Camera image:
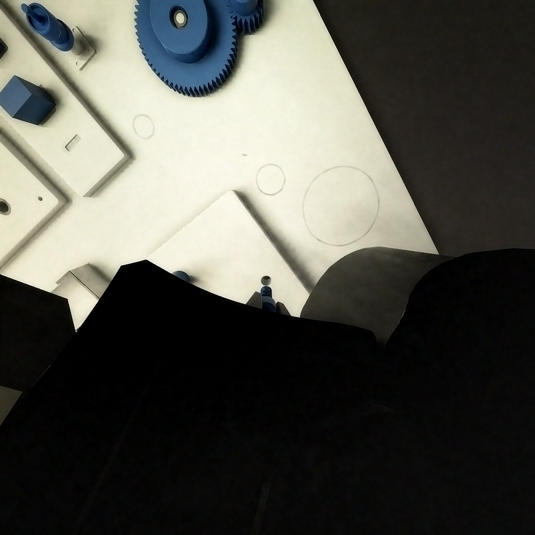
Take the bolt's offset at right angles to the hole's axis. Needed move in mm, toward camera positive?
-3.4 mm
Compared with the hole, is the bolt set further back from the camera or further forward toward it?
Further forward
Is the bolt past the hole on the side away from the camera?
No
